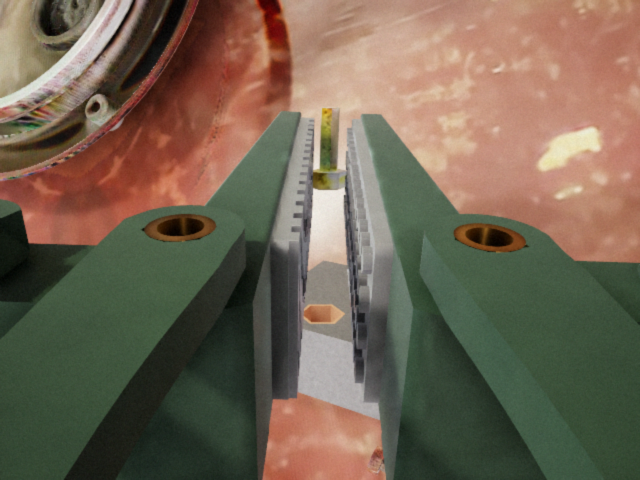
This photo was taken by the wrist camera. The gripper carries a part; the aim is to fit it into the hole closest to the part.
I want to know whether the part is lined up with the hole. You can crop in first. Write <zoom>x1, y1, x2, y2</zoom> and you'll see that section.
<zoom>80, 70, 460, 450</zoom>
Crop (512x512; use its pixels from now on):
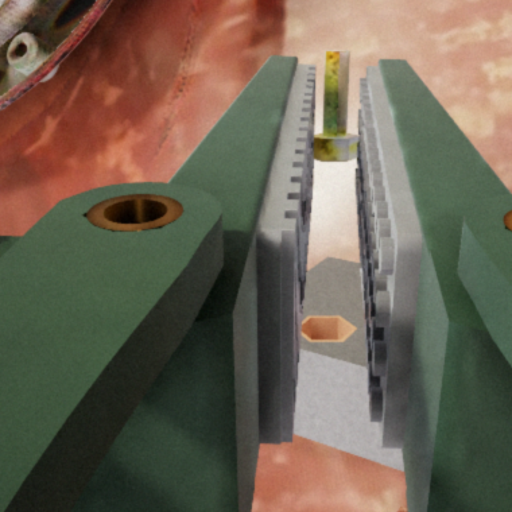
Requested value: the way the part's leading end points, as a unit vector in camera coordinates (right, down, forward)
[0.02, 0.96, 0.27]
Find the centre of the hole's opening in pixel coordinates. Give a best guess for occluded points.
(325, 328)
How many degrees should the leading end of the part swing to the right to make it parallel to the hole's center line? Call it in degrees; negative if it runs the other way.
0
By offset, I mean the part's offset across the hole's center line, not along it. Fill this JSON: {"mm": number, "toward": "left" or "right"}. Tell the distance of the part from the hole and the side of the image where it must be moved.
{"mm": 2, "toward": "left"}
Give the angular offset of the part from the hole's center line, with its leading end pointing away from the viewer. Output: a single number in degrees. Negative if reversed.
-5
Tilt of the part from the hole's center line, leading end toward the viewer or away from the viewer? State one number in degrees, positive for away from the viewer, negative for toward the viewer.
-5
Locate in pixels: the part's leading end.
(334, 158)
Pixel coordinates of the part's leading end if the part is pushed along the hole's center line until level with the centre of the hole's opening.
(335, 336)
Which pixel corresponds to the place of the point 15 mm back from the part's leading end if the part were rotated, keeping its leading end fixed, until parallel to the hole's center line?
(333, 68)
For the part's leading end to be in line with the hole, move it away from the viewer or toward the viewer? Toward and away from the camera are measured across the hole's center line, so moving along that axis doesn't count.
away
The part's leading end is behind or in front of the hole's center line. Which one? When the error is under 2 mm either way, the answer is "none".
in front
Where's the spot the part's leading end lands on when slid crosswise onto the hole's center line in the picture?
(322, 153)
